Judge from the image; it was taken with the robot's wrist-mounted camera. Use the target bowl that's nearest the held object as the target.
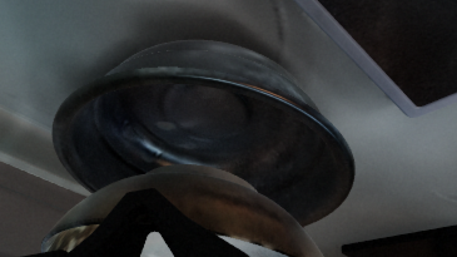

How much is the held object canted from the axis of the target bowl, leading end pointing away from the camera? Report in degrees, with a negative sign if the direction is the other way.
3
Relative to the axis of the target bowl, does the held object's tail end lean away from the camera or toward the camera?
toward
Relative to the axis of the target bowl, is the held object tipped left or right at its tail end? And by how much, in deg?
right, 1 deg
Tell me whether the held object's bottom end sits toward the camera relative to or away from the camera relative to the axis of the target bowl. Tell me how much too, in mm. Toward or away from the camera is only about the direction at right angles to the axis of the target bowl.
toward, 10.7 mm
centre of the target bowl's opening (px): (195, 182)
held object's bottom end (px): (198, 200)
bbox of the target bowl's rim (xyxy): [61, 84, 343, 234]
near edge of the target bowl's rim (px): (211, 87)
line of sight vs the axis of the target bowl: 62 deg
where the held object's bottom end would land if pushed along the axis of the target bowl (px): (202, 176)
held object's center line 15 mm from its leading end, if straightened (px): (194, 219)
